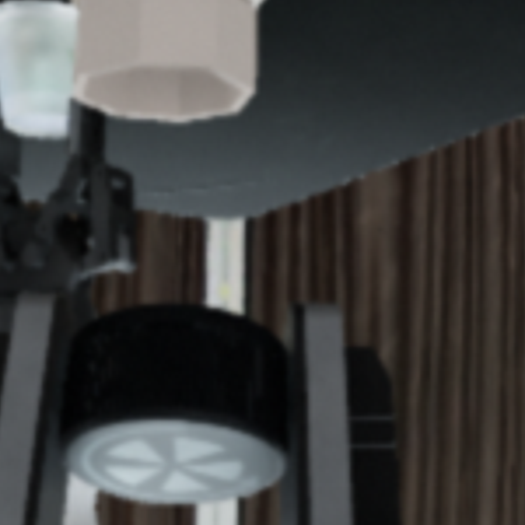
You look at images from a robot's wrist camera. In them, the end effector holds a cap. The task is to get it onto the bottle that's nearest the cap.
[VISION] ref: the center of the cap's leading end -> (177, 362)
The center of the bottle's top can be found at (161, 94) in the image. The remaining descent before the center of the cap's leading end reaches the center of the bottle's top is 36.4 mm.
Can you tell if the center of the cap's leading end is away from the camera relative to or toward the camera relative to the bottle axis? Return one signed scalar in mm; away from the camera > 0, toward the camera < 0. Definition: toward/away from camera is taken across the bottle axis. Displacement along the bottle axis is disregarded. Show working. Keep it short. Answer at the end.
Leading end at (177, 362), bottle at (161, 94)
Gap along the axis ≈ 36.4 mm
Pushed straight on, it lands at (185, 115)
Its miss has a component of 20.4 px away from the camera
Scale that way ≈ 2.12 px/mm
Offset = 20.4 / 2.12 = 9.6 mm
Final answer: 9.6
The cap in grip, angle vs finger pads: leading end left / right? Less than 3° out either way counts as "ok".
ok
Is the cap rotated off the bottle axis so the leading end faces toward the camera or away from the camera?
away
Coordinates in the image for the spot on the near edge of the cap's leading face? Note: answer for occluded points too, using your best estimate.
(182, 302)
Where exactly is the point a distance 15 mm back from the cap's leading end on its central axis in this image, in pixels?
(173, 459)
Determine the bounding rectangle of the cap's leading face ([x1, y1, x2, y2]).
[67, 301, 288, 411]
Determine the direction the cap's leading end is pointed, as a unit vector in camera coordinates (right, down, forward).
[0.05, -0.87, 0.49]
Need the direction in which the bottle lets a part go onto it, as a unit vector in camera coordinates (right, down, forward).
[0.03, -1.00, 0.04]
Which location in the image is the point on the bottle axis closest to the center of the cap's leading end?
(151, 358)
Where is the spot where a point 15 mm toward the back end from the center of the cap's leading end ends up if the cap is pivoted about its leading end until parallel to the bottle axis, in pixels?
(174, 467)
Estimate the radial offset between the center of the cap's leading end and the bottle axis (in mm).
10.3 mm
